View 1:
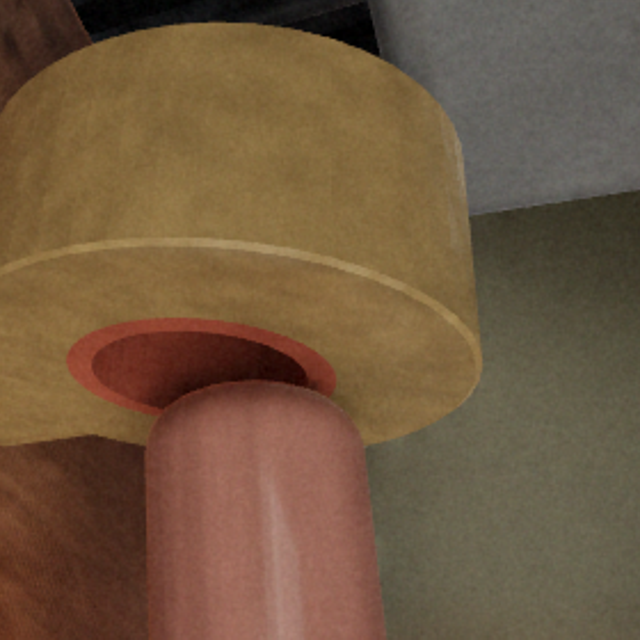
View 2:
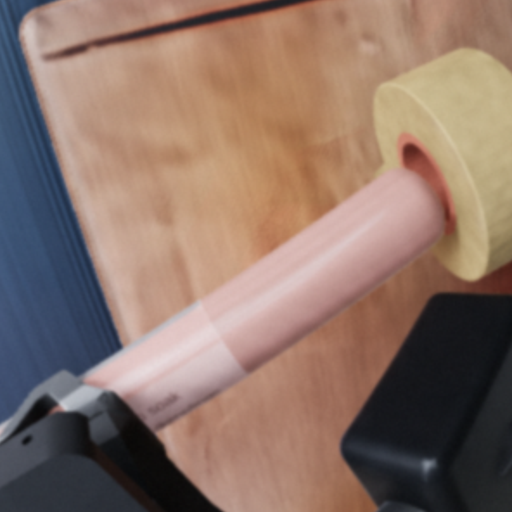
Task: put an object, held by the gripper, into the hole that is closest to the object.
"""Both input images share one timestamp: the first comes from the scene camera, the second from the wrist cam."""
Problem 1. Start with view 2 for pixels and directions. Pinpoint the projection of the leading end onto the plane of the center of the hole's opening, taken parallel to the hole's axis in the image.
[435, 190]
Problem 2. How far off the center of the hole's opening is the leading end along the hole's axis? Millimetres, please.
2 mm
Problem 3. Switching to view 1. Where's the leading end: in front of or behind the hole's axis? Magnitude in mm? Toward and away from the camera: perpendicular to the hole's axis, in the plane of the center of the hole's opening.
in front, 3 mm
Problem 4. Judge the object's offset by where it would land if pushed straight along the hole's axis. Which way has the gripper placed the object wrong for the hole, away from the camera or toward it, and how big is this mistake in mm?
Toward the camera, 3 mm.
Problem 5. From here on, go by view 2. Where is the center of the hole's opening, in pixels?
[425, 184]
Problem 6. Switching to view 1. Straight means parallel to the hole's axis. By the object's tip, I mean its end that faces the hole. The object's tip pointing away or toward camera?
toward
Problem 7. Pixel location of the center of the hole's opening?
[196, 377]
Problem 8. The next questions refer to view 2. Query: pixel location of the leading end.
[430, 193]
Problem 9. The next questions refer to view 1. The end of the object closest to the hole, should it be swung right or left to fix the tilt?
It should be swung right.
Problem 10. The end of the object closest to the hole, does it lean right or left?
It leans left.
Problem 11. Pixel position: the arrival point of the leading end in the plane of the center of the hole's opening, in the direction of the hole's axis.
[247, 374]
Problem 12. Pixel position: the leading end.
[247, 388]
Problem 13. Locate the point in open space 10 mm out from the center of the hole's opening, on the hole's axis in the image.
[192, 443]
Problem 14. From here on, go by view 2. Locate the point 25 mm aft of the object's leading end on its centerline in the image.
[371, 236]
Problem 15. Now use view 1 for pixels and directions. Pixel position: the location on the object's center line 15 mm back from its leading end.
[254, 497]
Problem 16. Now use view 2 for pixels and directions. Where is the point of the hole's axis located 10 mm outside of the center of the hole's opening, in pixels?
[401, 196]
